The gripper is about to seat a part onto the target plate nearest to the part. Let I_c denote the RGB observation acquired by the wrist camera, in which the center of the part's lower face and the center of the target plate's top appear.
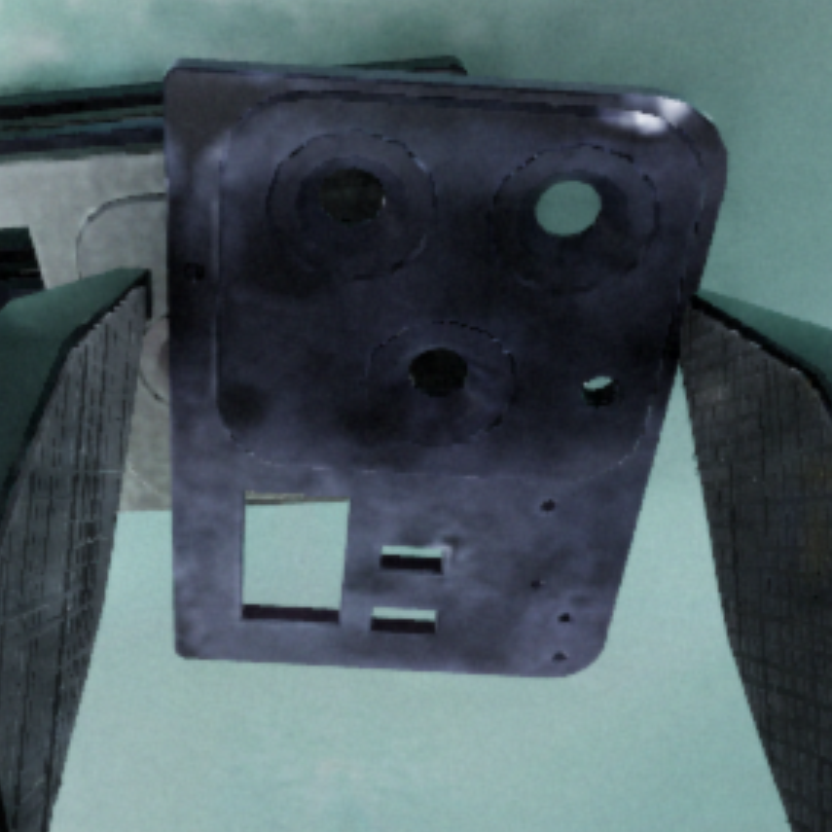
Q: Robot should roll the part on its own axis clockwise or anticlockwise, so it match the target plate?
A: anticlockwise

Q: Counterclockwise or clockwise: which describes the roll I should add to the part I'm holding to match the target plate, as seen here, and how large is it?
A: Counterclockwise, 9.5°.

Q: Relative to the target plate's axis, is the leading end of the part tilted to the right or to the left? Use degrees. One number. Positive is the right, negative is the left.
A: -1.7

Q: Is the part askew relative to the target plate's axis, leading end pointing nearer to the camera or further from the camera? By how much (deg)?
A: 0.2 degrees nearer

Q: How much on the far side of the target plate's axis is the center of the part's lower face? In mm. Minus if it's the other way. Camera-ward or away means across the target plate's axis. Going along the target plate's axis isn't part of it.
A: -3.9

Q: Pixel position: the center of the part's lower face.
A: (414,411)

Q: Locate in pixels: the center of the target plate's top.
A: (280,363)

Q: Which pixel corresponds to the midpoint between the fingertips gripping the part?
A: (431,261)

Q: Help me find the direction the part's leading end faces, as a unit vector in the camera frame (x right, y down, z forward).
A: [0.02, -0.49, 0.87]

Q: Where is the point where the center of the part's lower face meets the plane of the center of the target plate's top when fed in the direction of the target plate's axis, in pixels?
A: (412,344)
